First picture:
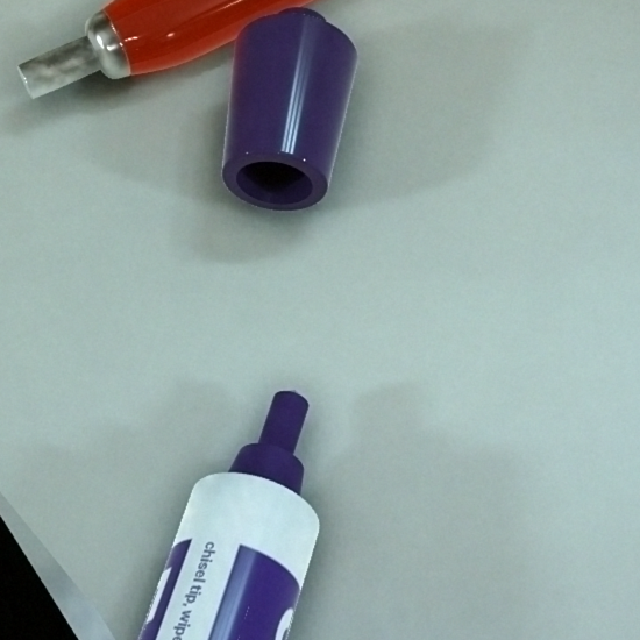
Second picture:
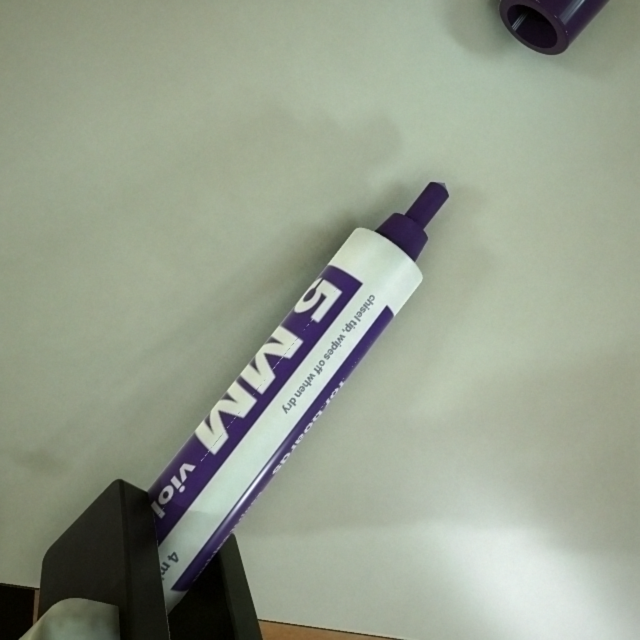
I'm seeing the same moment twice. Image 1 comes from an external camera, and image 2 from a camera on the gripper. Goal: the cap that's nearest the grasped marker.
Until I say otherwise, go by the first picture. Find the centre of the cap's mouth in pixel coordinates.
(274, 183)

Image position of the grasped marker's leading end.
(295, 390)

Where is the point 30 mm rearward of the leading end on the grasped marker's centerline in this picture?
(231, 582)

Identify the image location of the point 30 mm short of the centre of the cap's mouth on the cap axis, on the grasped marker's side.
(243, 369)

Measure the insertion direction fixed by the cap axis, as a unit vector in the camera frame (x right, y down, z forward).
[0.15, -0.89, 0.42]

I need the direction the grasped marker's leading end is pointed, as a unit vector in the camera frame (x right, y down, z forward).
[0.29, -0.78, 0.56]

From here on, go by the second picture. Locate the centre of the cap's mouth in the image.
(531, 27)

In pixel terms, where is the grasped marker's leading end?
(444, 182)

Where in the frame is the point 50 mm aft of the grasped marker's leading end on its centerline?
(294, 376)

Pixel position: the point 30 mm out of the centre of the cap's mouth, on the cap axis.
(432, 156)

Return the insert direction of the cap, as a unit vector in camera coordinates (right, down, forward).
[0.60, -0.79, -0.11]

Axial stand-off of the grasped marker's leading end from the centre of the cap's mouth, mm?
31.4 mm

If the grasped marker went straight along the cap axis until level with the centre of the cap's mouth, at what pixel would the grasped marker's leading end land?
(543, 54)

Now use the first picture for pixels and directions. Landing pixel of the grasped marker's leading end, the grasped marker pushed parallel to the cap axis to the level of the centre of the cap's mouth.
(324, 194)

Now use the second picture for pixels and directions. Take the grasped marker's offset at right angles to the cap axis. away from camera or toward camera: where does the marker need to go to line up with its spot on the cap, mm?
toward camera, 5.5 mm

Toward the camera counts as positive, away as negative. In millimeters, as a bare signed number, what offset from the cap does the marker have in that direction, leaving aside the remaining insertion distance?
-5.5

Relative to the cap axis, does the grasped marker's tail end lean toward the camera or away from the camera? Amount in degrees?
Toward, 13°

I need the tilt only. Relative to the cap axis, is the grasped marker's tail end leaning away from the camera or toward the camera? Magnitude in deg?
Toward, 13°

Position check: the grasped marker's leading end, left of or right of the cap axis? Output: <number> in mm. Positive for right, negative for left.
5.1

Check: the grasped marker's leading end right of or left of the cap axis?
Right
